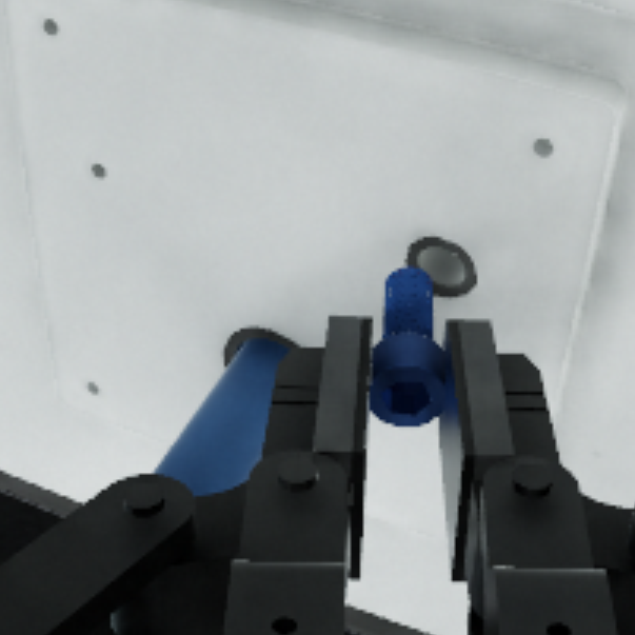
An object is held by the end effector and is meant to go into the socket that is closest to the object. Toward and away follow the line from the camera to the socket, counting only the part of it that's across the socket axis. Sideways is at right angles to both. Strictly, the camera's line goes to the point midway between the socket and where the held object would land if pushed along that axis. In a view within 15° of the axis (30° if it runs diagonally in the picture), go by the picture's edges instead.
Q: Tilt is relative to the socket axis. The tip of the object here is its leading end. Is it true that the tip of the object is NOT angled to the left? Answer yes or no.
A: no
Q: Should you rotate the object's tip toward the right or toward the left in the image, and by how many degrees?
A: Toward the right, 18°
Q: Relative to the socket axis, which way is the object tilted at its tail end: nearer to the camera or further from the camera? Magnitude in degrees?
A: nearer, 9 deg
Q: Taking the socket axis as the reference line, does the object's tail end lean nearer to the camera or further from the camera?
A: nearer
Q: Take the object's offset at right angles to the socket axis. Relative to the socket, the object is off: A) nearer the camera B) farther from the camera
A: B
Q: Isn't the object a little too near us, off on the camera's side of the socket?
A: No
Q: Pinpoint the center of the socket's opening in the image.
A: (440, 268)
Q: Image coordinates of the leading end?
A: (408, 284)
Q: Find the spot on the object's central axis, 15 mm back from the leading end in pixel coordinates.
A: (407, 340)
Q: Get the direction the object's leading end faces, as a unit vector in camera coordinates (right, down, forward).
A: [0.05, -0.65, 0.76]
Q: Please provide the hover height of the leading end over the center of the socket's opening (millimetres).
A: 5.6 mm
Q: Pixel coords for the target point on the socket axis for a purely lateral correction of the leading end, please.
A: (429, 287)
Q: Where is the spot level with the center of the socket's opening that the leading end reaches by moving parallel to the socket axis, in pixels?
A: (420, 265)
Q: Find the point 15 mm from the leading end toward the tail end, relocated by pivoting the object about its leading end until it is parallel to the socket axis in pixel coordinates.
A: (376, 337)
